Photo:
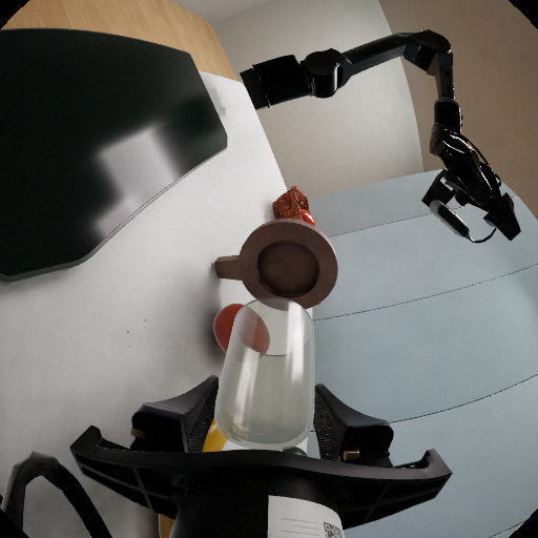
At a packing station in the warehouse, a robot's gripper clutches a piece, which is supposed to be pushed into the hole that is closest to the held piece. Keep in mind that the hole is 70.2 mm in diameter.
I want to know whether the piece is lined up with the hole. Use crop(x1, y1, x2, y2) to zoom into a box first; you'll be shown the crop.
crop(150, 220, 450, 520)
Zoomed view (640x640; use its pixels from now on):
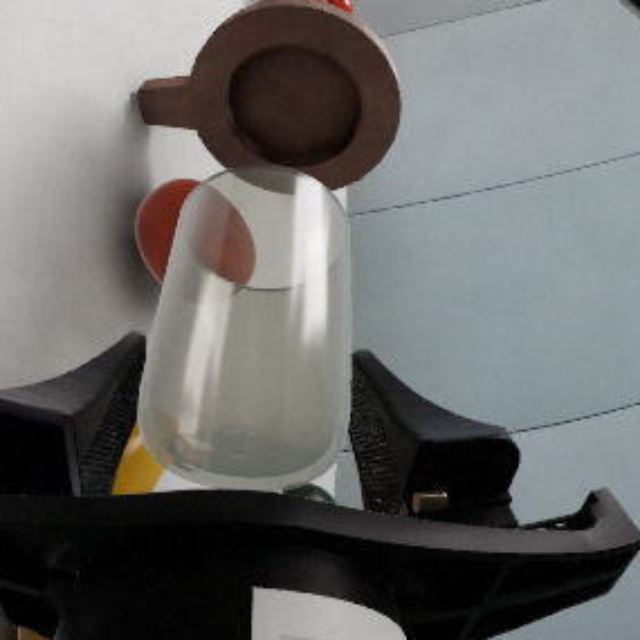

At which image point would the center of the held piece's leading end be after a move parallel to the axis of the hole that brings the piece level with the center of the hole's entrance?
(289,135)

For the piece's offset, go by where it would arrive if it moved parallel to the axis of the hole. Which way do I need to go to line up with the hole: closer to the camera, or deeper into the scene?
Closer to the camera.

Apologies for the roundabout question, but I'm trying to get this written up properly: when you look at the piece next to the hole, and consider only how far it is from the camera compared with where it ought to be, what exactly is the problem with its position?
It's too far from the camera

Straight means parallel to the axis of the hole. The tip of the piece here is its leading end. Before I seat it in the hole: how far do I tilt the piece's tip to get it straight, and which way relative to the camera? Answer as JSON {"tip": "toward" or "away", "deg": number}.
{"tip": "toward", "deg": 2}

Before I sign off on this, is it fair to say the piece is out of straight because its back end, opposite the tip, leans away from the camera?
No

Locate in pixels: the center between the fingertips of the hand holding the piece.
(246,373)

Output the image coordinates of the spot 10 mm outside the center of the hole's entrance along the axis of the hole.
(289,119)

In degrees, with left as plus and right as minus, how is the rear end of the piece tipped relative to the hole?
-6°

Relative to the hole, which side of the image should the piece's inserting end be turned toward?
Right

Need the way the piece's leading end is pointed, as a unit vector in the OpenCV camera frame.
[0.08, -0.47, 0.88]

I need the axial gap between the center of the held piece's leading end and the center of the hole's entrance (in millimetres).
76.1 mm

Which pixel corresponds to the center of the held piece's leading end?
(263,233)

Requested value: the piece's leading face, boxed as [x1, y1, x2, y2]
[179, 163, 349, 290]

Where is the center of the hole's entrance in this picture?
(291,109)

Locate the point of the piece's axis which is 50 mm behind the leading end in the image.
(253,332)
